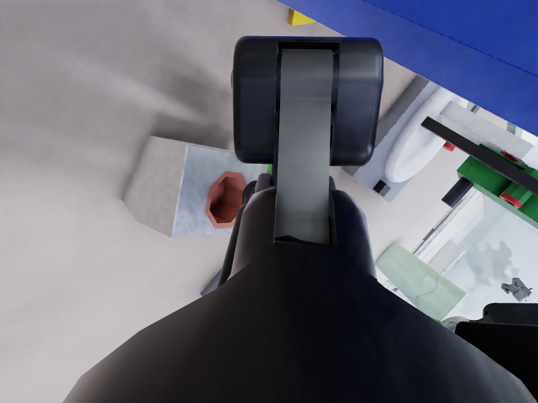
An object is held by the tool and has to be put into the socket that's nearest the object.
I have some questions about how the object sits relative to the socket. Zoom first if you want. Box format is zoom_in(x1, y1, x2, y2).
zoom_in(180, 140, 290, 250)
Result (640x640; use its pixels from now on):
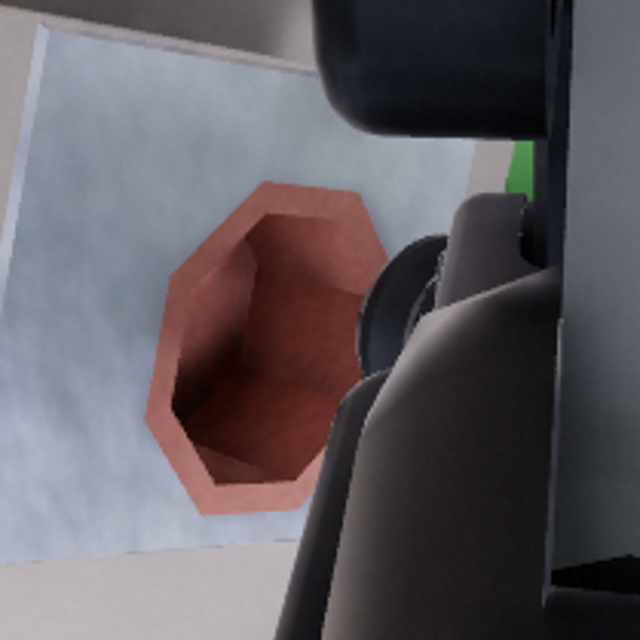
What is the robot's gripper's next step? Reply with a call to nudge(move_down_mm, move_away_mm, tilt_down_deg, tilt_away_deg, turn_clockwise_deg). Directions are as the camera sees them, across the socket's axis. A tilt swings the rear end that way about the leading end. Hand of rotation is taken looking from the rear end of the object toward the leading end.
nudge(6.2, -3.4, 0, 4, 0)
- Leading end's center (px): (410, 321)
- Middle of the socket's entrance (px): (280, 351)
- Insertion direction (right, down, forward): [-0.78, -0.24, 0.58]
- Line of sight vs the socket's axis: 48°
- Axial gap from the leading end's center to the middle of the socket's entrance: 10.8 mm
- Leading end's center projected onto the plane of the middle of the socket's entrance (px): (324, 295)
